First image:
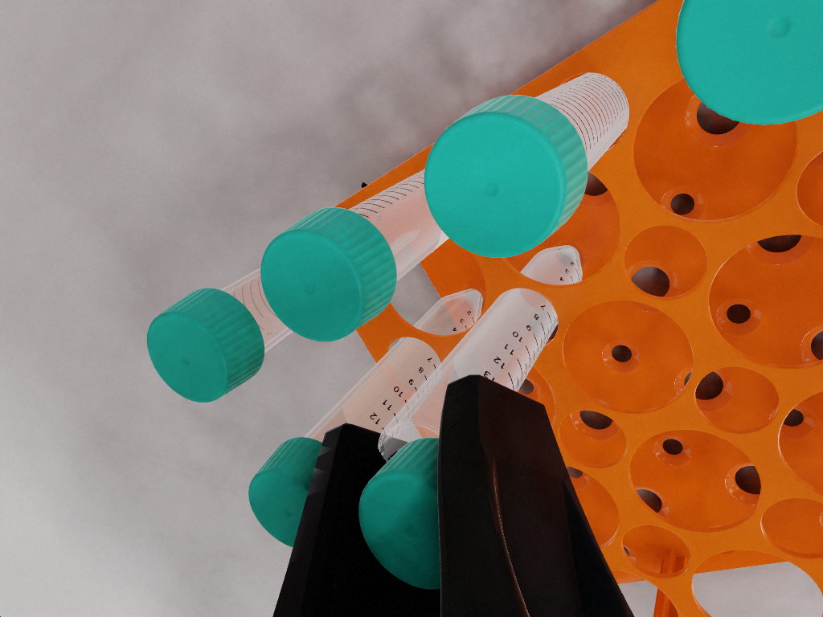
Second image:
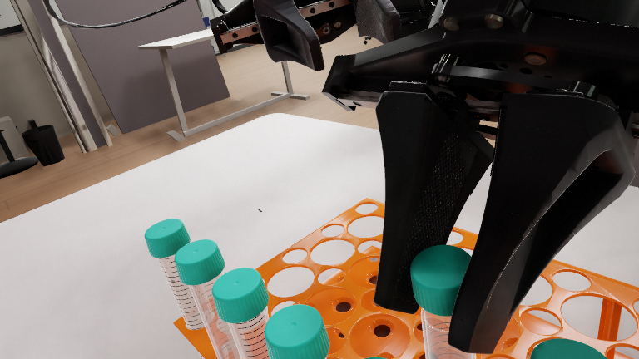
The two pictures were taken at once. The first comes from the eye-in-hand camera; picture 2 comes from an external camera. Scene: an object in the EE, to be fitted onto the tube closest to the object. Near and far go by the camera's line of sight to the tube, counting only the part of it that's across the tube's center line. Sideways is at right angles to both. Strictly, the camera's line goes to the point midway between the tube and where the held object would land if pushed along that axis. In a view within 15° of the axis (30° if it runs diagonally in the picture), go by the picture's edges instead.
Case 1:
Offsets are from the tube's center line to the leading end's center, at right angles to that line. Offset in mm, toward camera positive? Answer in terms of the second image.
-6.7 mm

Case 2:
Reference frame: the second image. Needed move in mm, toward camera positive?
6.7 mm

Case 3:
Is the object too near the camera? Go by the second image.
No

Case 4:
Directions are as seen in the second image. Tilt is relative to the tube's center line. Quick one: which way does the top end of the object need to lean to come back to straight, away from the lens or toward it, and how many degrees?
Away from the lens, 8°

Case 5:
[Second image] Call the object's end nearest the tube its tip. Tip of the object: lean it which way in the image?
Left
